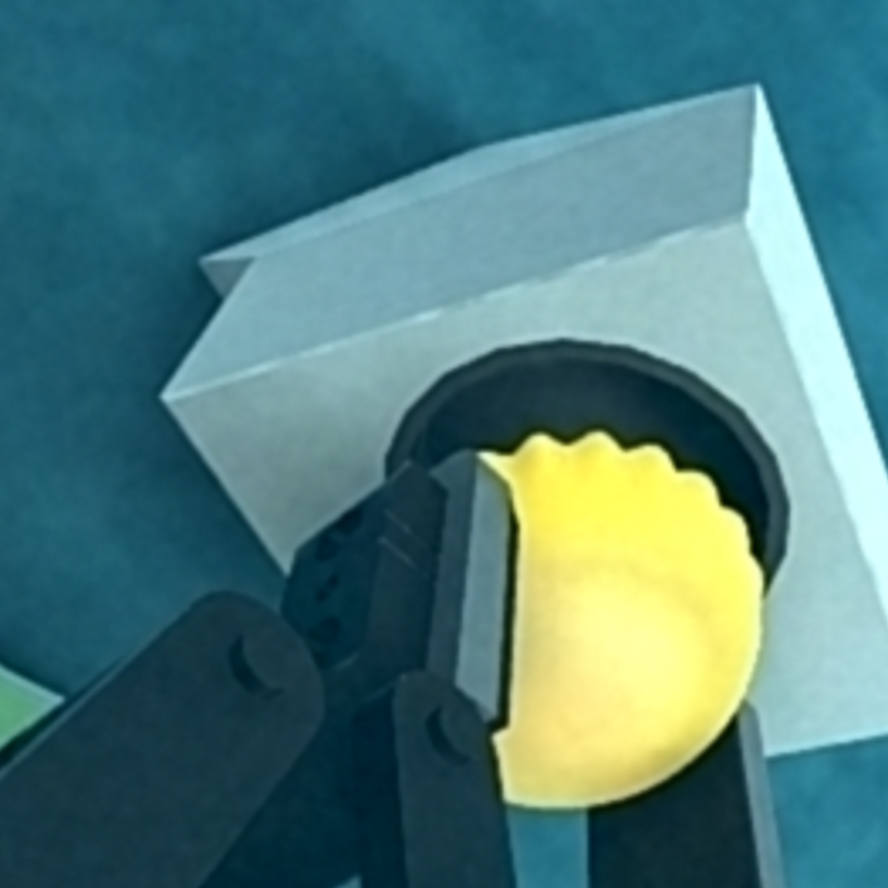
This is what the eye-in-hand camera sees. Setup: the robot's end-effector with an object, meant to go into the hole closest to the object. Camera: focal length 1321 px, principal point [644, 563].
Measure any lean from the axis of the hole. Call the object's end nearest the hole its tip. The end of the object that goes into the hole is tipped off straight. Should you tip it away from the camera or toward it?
toward

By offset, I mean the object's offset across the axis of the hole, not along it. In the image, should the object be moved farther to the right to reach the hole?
Yes
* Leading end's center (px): [560, 594]
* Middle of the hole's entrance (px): [584, 518]
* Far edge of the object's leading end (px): [538, 738]
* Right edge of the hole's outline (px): [764, 556]
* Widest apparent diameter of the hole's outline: 370 px
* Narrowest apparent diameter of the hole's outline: 287 px
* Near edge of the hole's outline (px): [617, 362]
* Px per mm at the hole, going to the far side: 6.0
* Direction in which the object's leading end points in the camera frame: [-0.19, -0.53, 0.83]
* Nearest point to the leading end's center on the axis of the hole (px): [568, 594]
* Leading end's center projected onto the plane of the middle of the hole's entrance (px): [576, 517]
